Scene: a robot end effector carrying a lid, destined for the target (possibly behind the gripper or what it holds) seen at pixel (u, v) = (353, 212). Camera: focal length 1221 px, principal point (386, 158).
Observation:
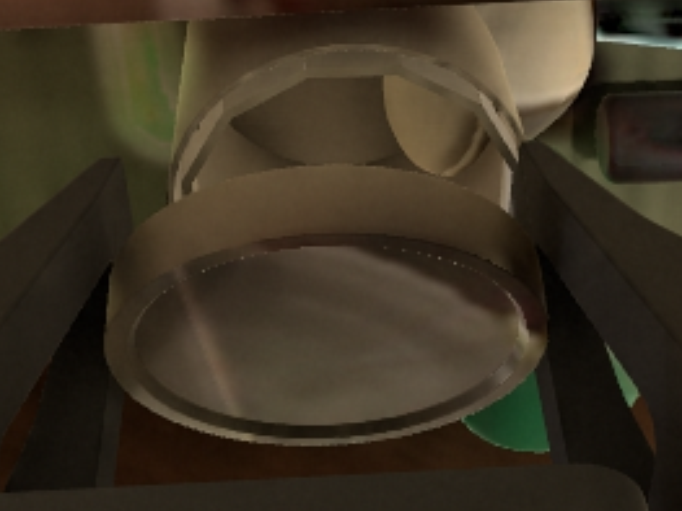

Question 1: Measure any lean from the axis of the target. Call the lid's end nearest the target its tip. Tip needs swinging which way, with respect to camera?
Away from the camera.

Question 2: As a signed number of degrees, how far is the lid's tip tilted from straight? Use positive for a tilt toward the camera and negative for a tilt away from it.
+19°

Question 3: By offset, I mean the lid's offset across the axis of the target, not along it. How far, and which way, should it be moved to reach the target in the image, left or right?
4.1 mm right

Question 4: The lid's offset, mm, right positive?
-4.1 mm

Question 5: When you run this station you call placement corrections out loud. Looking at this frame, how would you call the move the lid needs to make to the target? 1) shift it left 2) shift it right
2
